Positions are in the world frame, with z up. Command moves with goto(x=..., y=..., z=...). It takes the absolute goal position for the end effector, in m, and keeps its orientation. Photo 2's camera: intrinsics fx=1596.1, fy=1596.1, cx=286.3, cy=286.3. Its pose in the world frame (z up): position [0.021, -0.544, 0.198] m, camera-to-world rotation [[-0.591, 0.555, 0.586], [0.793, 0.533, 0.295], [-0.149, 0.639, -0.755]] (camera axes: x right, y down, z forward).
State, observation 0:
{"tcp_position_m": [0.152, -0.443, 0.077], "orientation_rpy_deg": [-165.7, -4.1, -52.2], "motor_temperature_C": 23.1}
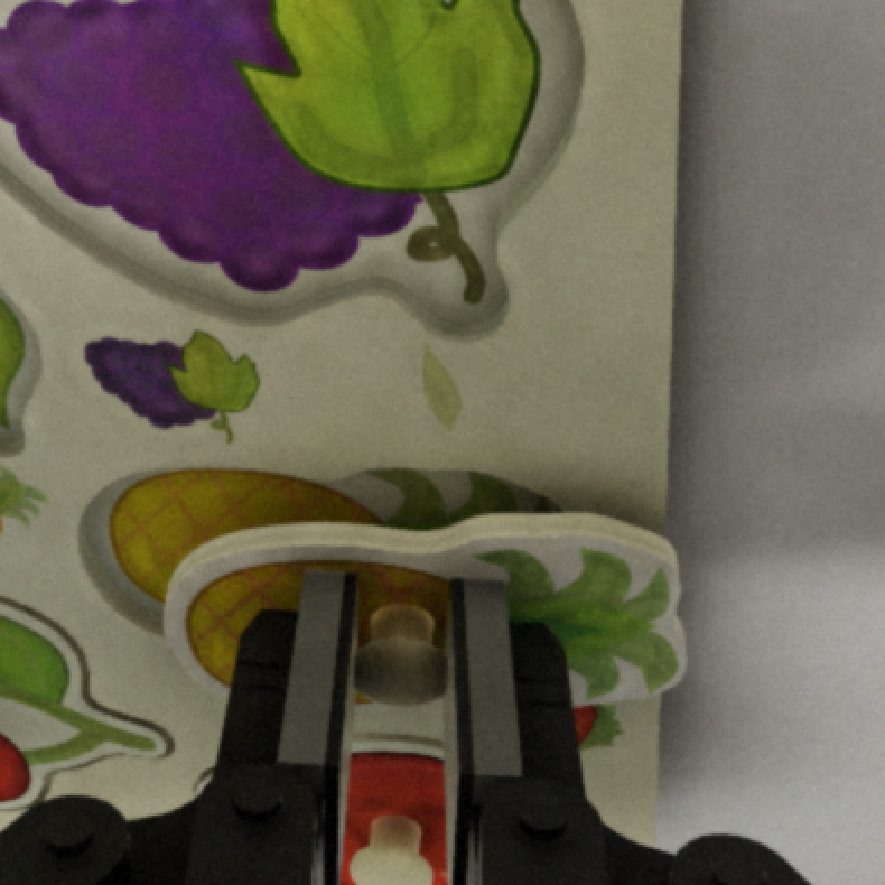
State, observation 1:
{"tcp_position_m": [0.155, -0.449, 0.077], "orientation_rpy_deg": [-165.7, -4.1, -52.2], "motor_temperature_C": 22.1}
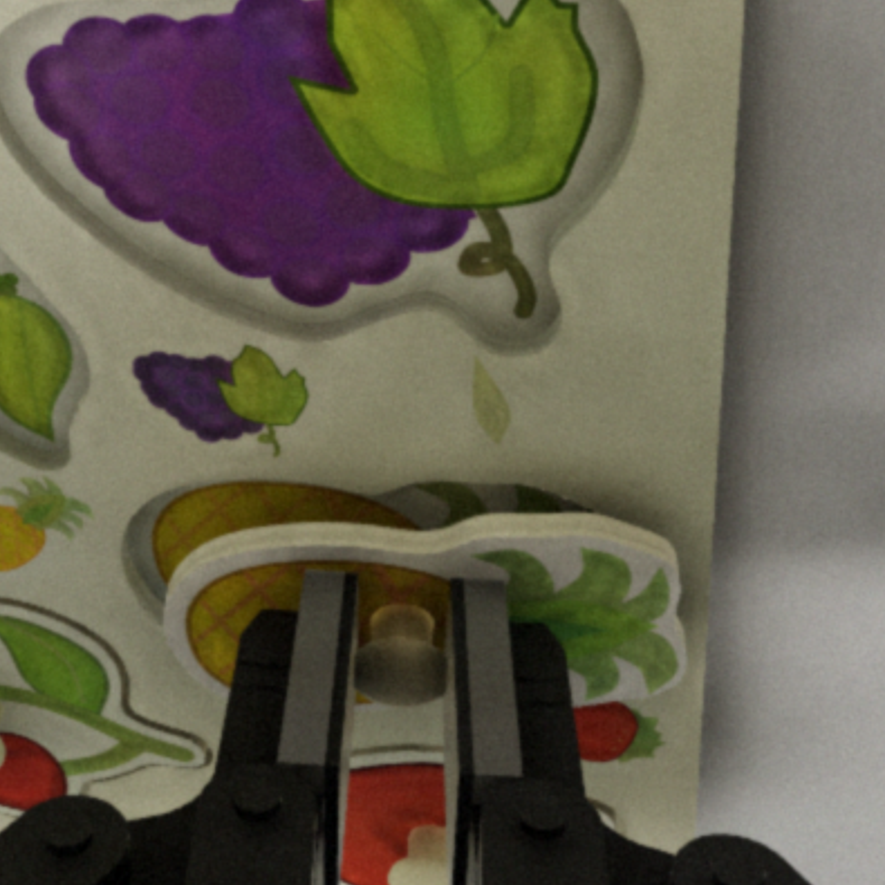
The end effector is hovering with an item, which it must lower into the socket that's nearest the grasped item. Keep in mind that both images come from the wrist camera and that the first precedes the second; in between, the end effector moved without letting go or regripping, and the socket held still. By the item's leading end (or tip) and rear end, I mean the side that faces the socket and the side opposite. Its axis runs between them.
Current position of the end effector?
[0.155, -0.449, 0.077]
